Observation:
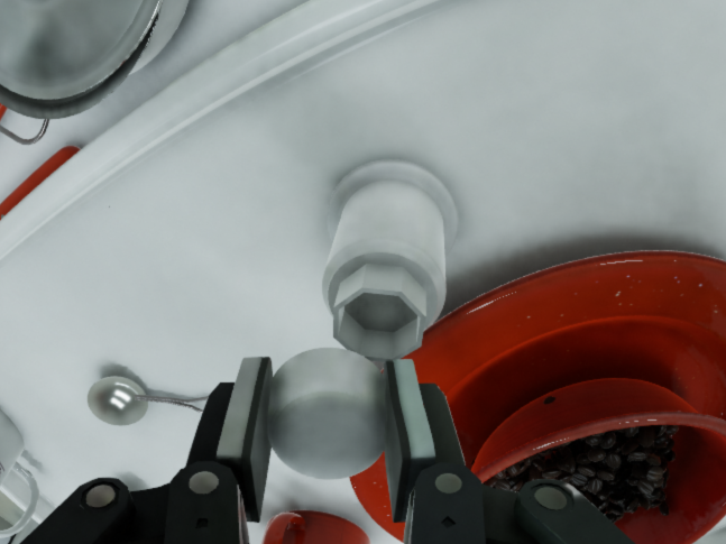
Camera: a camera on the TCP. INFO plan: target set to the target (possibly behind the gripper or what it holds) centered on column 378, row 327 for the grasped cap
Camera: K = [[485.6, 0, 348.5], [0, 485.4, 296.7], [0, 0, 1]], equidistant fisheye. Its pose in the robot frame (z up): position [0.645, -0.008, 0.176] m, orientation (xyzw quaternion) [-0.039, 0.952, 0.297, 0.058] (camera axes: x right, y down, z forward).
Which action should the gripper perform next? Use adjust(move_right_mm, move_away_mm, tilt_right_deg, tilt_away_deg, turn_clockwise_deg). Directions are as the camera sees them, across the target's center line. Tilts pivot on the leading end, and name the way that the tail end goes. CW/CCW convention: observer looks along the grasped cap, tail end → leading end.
adjust(9.3, -14.0, -7, 14, 0)

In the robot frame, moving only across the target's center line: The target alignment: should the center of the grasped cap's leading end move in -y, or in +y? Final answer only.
-y

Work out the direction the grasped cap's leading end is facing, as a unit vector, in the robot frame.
[0.15, 0.23, -0.96]

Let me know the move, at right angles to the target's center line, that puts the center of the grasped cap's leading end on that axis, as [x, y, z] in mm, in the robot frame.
[-10.6, -13.1, 0.0]
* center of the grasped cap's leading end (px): x=328, y=401
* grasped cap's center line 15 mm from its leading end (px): x=328, y=436
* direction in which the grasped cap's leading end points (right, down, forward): [-0.03, -0.36, 0.93]
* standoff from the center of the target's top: 16.9 mm
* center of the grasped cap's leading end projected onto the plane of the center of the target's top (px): x=338, y=359
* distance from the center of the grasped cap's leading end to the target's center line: 16.9 mm
